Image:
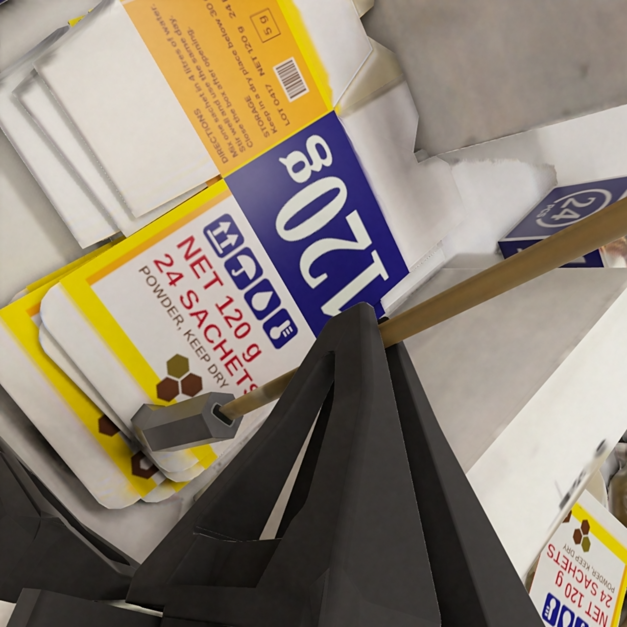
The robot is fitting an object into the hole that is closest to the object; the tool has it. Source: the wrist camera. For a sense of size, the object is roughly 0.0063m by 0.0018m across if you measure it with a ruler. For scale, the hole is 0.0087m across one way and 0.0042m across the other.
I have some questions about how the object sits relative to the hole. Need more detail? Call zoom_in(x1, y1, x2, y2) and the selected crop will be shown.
zoom_in(190, 370, 290, 470)
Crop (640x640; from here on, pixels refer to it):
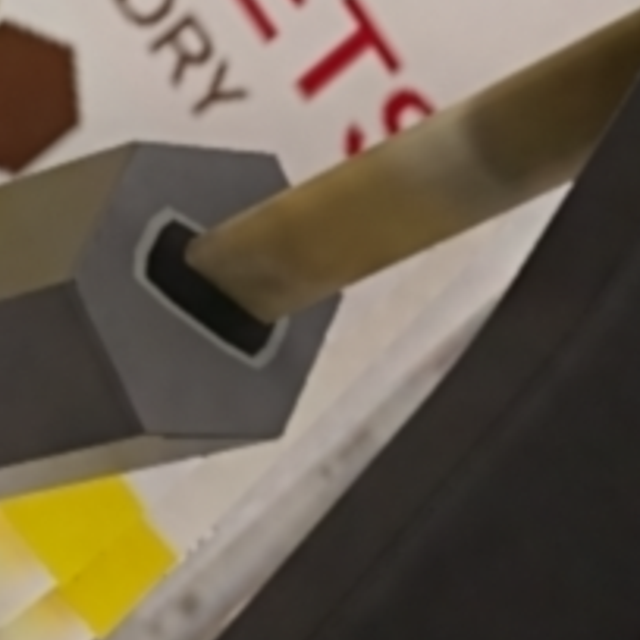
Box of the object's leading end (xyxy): [179, 231, 285, 329]
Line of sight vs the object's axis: 34°
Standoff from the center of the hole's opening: 1.1 mm
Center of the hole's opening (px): x=213, y=288
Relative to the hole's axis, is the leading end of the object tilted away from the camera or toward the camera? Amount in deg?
Away, 4°
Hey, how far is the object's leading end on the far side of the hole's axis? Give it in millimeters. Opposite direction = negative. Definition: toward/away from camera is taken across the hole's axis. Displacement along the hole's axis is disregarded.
0.6
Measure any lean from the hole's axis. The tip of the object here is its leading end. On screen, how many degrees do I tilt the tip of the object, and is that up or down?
6°, up
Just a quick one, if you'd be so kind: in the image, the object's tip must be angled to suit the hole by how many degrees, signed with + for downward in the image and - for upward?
-6°
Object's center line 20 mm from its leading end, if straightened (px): x=479, y=213
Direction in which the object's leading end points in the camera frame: [-0.63, 0.39, 0.67]
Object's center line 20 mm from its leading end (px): x=446, y=175
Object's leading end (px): x=233, y=280
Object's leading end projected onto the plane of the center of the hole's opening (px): x=220, y=284
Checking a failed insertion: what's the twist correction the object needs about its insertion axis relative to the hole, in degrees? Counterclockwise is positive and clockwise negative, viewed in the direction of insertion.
5°
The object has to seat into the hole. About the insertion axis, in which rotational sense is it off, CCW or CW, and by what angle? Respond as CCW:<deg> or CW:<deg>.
CW:5
